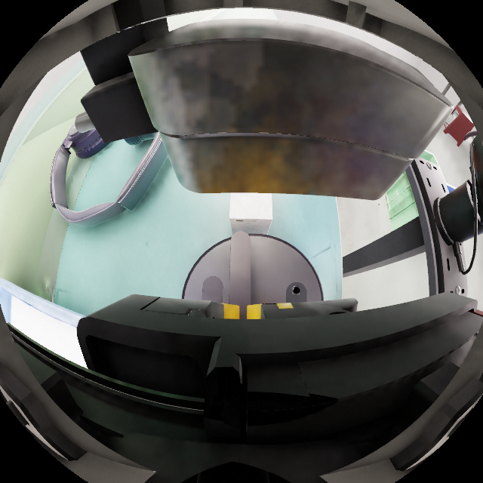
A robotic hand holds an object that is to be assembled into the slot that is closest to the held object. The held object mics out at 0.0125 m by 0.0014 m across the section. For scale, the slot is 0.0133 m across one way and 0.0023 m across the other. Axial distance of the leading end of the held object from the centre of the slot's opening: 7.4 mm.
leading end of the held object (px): (240, 231)
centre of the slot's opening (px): (246, 220)
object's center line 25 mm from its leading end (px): (240, 270)
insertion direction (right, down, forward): [0.03, -0.96, 0.29]
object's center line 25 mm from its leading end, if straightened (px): (239, 270)
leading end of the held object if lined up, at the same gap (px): (246, 231)
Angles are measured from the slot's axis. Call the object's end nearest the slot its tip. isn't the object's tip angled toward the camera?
no
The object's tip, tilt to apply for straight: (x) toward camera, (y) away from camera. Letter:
x
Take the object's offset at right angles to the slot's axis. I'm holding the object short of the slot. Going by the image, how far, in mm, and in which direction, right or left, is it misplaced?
3.4 mm, left
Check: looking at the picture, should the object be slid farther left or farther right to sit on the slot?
Farther right
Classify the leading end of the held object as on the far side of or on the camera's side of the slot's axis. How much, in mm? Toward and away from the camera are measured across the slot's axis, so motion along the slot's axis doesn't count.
0.3 mm to the far side
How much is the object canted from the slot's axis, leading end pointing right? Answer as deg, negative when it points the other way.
-1
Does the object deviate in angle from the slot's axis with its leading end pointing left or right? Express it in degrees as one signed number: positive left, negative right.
1
